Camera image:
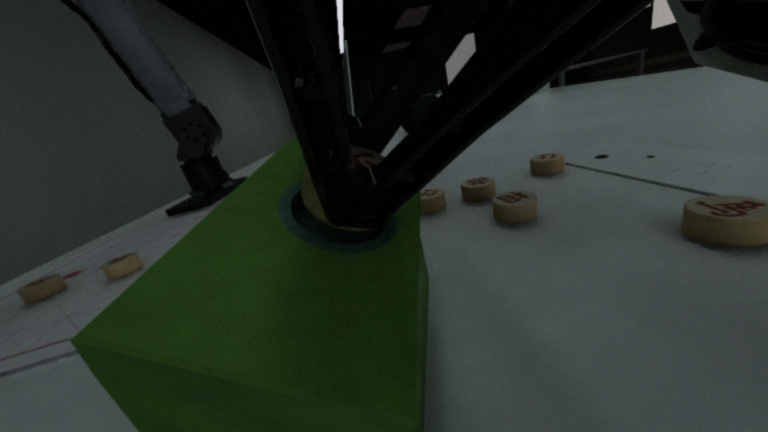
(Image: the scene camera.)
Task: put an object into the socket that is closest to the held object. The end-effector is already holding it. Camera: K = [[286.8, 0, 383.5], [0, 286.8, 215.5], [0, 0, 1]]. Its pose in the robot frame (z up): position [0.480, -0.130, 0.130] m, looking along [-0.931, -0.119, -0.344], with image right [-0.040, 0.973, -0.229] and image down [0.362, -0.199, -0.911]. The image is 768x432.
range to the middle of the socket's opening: 8.3 cm
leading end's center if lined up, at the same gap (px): (342, 202)
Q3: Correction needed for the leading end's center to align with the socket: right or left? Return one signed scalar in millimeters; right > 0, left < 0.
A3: -0.9
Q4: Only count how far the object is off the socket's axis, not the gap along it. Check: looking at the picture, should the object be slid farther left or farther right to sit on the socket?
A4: Farther left
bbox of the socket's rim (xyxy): [290, 183, 386, 243]
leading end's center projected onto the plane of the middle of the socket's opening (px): (344, 210)
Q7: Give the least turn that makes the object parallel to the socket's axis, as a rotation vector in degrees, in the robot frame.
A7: [2, 0, -1]
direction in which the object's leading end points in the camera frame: [-0.31, 0.76, 0.57]
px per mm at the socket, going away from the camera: 2.1
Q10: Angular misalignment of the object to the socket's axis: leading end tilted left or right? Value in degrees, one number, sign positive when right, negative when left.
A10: -3
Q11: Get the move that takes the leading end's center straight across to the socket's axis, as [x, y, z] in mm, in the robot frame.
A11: [0.3, -0.8, 0.4]
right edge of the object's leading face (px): (387, 214)
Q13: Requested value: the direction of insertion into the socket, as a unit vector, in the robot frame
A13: [-0.24, -0.48, -0.84]
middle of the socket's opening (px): (340, 210)
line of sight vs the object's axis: 55 degrees
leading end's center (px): (346, 202)
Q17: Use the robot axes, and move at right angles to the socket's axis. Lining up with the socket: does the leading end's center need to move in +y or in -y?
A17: -y
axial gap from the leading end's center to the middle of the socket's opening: 2.8 mm
